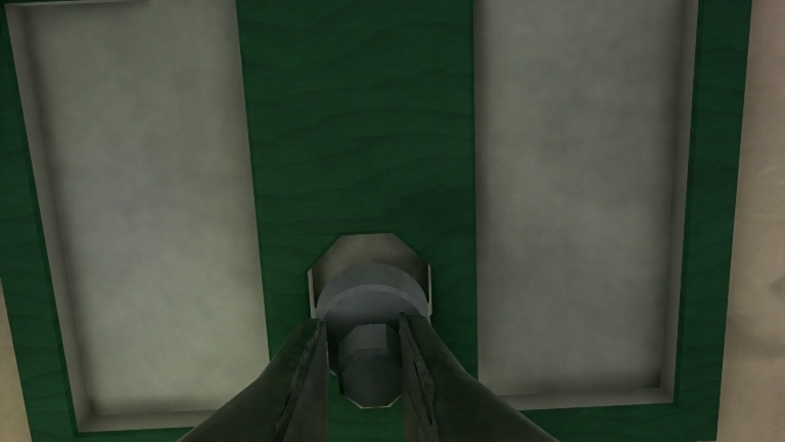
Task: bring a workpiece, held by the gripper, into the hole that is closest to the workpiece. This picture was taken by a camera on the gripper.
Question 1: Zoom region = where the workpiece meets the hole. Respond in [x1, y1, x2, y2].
[300, 190, 530, 420]
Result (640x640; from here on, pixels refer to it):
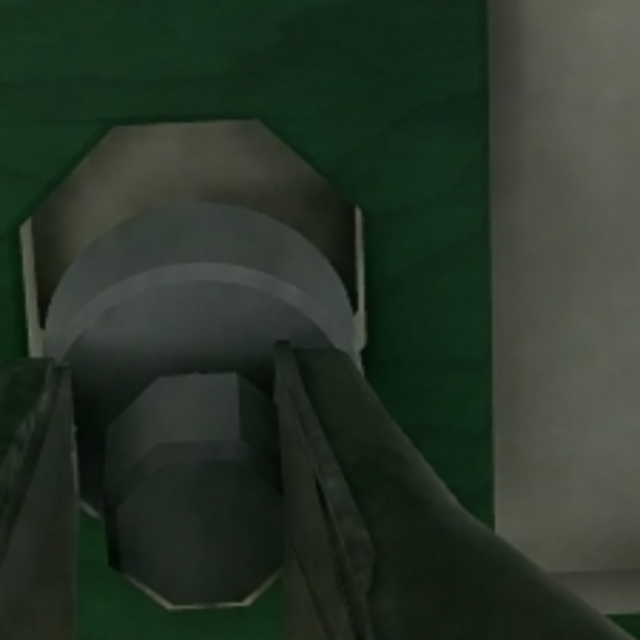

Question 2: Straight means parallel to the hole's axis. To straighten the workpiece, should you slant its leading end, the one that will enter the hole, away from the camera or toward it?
away

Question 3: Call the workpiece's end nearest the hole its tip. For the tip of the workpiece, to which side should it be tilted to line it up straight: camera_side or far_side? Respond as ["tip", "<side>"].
["tip", "far_side"]

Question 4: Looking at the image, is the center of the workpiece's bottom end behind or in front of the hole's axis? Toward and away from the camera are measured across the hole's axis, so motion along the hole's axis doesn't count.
Behind

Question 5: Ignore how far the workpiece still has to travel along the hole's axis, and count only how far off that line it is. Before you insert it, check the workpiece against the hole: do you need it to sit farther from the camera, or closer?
Closer

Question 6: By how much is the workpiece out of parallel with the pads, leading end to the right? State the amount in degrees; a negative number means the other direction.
-1

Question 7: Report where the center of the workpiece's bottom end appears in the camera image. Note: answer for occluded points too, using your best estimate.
(200,337)

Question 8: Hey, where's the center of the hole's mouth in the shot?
(194,290)

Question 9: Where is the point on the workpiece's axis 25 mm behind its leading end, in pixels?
(203,509)

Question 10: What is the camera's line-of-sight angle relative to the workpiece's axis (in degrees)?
29°

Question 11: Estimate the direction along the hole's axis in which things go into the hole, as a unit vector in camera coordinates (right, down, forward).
[-0.02, -0.24, 0.97]

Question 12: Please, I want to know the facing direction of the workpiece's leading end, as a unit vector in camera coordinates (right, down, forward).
[-0.04, -0.37, 0.93]

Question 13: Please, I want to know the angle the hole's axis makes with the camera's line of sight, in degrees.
20°

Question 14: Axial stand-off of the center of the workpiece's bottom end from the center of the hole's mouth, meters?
0.0029 m

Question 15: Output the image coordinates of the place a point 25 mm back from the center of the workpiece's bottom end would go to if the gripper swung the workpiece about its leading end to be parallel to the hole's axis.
(198,468)

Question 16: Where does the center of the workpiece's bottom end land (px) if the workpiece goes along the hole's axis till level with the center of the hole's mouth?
(200,325)
